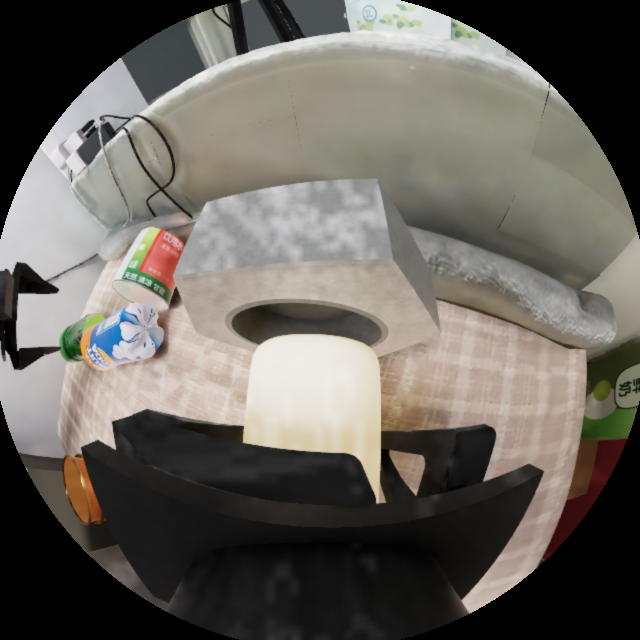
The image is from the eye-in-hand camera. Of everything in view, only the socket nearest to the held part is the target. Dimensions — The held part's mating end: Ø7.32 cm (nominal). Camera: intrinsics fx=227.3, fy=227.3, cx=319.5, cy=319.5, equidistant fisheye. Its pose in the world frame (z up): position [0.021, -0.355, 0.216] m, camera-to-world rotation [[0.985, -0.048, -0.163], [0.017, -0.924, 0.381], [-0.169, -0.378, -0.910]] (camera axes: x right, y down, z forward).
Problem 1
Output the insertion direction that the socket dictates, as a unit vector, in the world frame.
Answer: [0.03, 1.00, 0.00]
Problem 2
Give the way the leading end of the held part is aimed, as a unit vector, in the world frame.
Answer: [0.02, 1.00, -0.03]
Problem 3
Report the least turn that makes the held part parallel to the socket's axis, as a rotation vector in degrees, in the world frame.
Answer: [2, 0, -1]
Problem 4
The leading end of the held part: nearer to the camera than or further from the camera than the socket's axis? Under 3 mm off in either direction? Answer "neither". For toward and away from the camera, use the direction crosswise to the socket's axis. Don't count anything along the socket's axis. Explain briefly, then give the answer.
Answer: Leading end at [316, 351], socket at [305, 336]
Gap along the axis ≈ 4.3 mm
Pushed straight in, it lands at [316, 344]
Its miss has a component of 7.8 px further from the camera
Scale that way ≈ 0.51 px/mm
Offset = 7.8 / 0.51 = 15.3 mm
Answer: further
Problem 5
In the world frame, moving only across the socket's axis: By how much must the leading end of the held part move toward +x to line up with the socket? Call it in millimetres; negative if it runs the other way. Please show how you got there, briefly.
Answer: Move to the right ≈ -6.2 mm, along [0.97, -0.03, -0.22]
Move further from the camera ≈ -15.3 mm, along [-0.22, 0.01, -0.98]
x: -6.2 × 0.97 + -15.3 × -0.22 = -2.6 mm
Answer: -2.6
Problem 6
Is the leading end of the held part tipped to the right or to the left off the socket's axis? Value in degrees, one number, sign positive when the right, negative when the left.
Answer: 0
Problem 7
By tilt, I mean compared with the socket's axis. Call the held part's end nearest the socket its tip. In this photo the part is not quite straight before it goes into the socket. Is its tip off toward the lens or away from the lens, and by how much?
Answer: Away from the lens, 2°
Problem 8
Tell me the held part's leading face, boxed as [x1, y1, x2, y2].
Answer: [260, 331, 372, 364]
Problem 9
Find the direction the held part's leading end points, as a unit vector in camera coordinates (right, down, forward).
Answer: [0.04, -0.91, 0.41]
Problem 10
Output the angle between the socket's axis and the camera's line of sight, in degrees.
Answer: 72 deg
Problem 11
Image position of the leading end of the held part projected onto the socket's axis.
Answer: [305, 343]
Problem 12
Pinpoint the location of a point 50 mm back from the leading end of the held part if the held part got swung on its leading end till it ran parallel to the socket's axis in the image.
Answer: [311, 437]
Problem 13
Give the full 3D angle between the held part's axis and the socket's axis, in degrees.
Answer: 2 deg
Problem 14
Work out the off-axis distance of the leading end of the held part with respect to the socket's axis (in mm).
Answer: 16.5 mm
